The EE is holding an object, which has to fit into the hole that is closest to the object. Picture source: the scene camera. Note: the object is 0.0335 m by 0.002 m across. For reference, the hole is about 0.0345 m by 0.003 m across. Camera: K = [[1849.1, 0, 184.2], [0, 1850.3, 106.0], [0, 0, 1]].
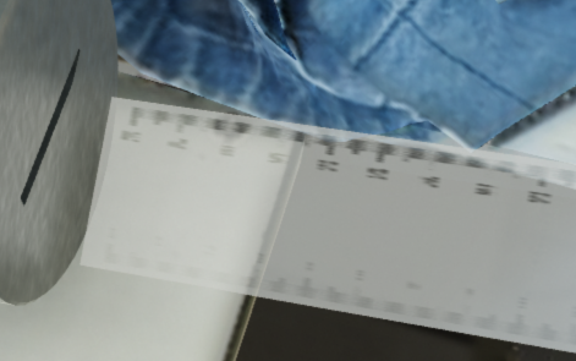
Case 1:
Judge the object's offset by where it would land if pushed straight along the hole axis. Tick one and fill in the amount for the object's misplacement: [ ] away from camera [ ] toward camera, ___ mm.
Away from camera, 16.2 mm
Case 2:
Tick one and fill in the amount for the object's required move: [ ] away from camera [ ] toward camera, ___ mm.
Toward camera, 16.2 mm
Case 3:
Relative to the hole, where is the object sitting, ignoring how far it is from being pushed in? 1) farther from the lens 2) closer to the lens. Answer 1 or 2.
1
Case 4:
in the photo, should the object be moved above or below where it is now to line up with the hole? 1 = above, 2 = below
1
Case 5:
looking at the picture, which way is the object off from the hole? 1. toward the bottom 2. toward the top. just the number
1
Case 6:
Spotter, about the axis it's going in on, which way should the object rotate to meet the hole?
Clockwise
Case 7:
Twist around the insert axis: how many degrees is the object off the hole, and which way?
25°, counterclockwise
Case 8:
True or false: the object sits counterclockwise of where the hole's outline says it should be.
True.
